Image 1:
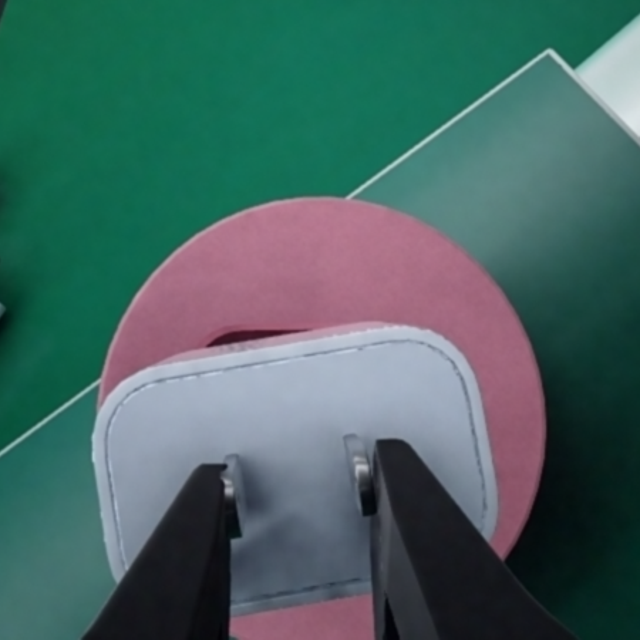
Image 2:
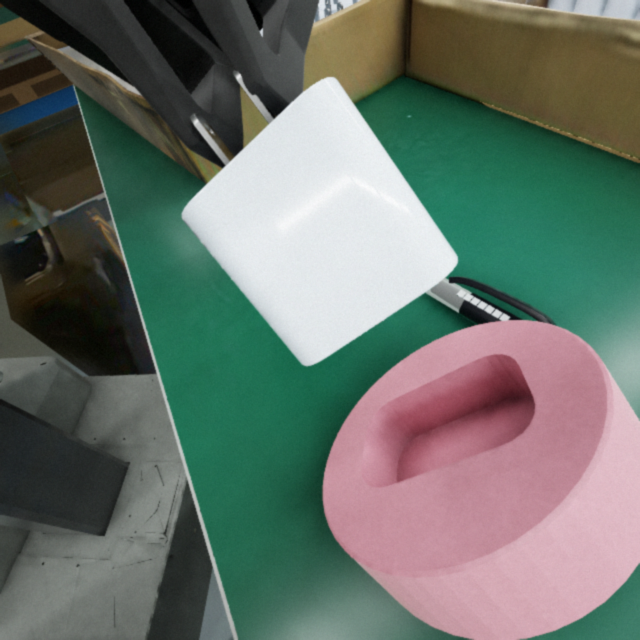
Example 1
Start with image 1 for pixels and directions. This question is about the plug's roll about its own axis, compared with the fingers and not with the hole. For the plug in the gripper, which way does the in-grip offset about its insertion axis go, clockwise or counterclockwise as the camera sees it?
counterclockwise
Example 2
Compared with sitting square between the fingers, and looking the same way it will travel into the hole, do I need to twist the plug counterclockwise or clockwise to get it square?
clockwise
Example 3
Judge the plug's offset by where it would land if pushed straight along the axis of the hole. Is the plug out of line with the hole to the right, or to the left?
left
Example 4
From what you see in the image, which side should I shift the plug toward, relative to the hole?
The right
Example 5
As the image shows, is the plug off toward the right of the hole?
No
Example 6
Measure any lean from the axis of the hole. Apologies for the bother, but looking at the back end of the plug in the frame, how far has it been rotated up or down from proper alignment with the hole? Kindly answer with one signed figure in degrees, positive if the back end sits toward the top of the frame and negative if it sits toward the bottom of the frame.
-5°
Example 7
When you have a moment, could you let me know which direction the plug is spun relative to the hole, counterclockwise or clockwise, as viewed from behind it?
Counterclockwise
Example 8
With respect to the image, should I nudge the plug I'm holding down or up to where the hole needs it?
up
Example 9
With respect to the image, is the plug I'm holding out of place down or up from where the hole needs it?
down
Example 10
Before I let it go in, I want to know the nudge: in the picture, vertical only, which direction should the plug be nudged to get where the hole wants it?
Up
